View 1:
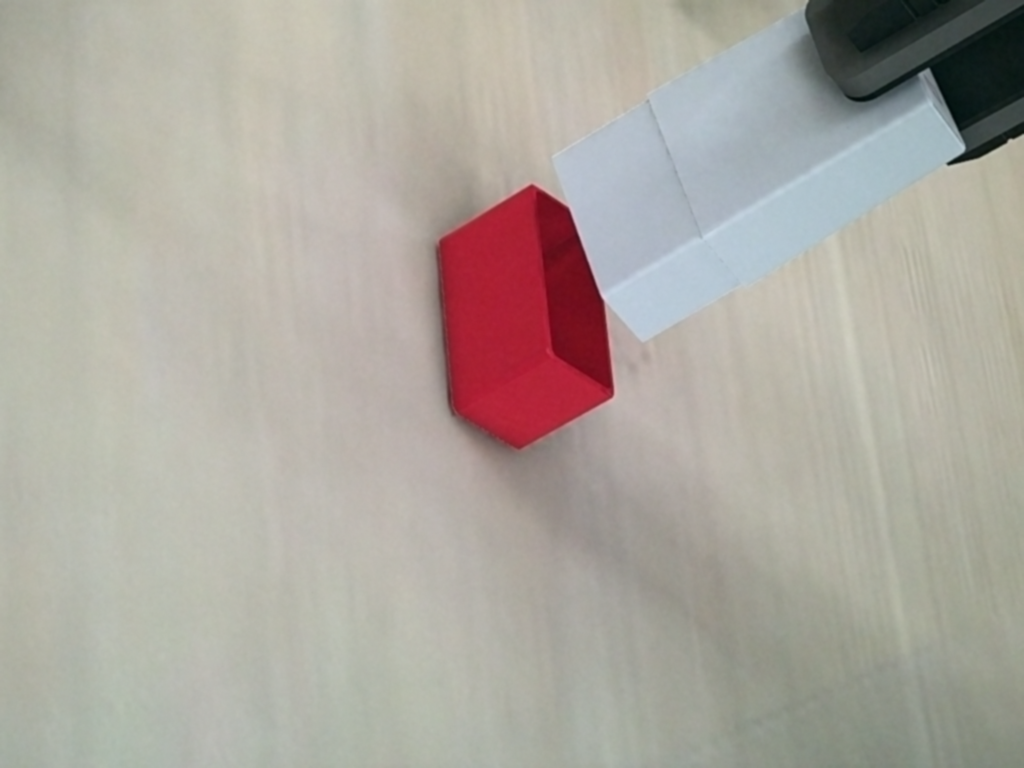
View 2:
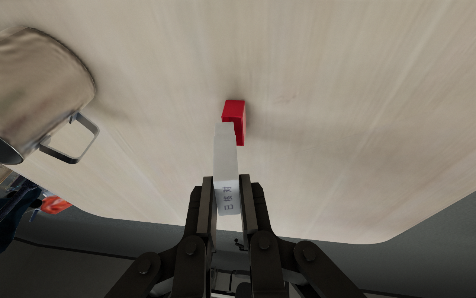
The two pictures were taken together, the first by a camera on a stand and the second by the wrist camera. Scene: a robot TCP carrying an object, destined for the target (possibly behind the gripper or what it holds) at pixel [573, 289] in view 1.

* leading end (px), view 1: (596, 249)
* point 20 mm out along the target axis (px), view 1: (664, 236)
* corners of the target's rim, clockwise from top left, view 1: (534, 187), (593, 226), (612, 392), (551, 354)
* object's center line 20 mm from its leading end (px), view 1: (698, 188)
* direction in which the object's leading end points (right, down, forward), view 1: [-0.84, 0.49, 0.23]
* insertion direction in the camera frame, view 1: [-0.75, 0.43, 0.50]
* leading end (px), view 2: (225, 139)
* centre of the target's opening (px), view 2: (233, 132)
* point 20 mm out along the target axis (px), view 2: (229, 149)
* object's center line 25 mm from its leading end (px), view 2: (226, 159)
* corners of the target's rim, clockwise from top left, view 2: (222, 116), (241, 117), (243, 145), (226, 144)
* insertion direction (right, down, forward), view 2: [0.13, -0.77, 0.63]
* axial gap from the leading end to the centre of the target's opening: 9.6 mm
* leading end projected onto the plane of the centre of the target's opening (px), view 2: (227, 131)
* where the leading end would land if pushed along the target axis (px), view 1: (552, 274)
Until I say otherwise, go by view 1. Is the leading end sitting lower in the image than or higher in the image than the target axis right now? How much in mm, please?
3.8 mm higher
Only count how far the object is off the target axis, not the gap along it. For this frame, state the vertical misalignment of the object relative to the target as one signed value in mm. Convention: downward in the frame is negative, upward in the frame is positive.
+3.8 mm
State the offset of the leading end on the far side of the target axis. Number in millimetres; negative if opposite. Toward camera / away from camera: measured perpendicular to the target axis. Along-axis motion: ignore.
-3.6
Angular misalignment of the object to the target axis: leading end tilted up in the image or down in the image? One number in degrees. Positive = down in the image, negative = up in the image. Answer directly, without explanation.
0
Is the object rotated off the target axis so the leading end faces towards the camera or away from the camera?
towards
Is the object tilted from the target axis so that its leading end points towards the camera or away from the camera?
towards
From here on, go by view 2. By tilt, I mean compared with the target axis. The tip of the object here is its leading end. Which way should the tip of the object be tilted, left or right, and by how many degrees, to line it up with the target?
Right, 9 degrees
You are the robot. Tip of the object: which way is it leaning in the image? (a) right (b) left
b
